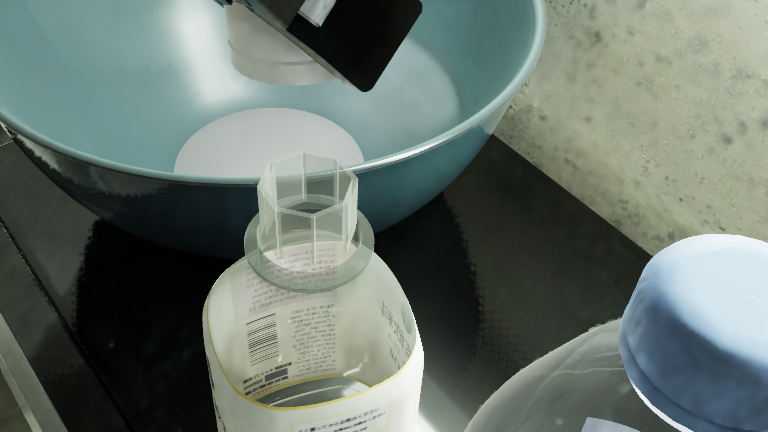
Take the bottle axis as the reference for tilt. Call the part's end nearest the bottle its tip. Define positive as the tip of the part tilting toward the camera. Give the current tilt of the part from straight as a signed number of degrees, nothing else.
8

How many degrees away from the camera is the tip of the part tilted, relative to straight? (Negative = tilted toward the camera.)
-8°

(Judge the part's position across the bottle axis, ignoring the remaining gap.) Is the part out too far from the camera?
Yes

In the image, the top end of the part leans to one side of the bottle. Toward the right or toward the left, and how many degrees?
Toward the left, 4°

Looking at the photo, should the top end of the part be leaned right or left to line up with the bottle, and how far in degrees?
Right, 4°

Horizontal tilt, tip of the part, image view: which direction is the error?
Right

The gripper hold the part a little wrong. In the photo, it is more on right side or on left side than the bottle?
Left side

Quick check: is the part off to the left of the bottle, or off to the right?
It's off to the left.

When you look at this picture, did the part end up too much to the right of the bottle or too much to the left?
left
